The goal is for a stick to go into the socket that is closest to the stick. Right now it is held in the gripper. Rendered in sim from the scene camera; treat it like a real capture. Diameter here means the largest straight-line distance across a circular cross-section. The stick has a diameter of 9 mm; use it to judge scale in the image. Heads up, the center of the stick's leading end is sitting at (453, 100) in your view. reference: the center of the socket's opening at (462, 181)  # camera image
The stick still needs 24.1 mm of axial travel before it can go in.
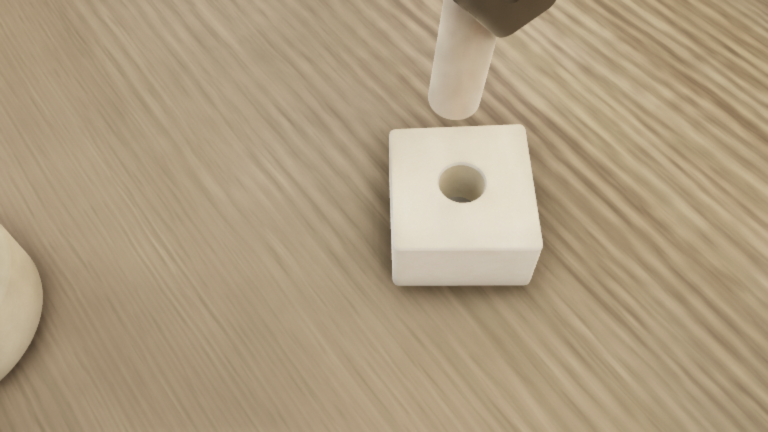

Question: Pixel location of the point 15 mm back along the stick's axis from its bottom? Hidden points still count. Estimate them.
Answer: (466, 40)

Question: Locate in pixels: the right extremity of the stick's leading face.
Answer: (479, 104)

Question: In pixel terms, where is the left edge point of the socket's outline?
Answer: (438, 178)

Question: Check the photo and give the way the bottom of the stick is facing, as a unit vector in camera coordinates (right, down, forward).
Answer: [-0.05, 0.48, 0.88]

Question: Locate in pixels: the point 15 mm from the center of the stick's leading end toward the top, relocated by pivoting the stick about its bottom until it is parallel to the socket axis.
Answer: (460, 37)

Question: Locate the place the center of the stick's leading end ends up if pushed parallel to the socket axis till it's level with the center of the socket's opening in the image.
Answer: (444, 178)

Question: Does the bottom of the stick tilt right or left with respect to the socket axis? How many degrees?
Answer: Left, 4 deg

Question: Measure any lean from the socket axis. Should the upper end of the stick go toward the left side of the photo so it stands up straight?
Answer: Yes

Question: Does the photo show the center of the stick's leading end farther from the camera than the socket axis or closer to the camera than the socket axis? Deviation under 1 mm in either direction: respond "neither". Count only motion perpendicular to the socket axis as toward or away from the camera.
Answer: neither

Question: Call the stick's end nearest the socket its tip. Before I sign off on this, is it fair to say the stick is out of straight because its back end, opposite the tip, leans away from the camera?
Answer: No

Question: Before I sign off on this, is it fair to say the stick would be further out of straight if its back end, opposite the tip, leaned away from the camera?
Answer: No

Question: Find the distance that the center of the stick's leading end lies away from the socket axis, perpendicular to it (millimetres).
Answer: 4 mm

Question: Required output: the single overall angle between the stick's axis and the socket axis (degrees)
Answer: 4 deg
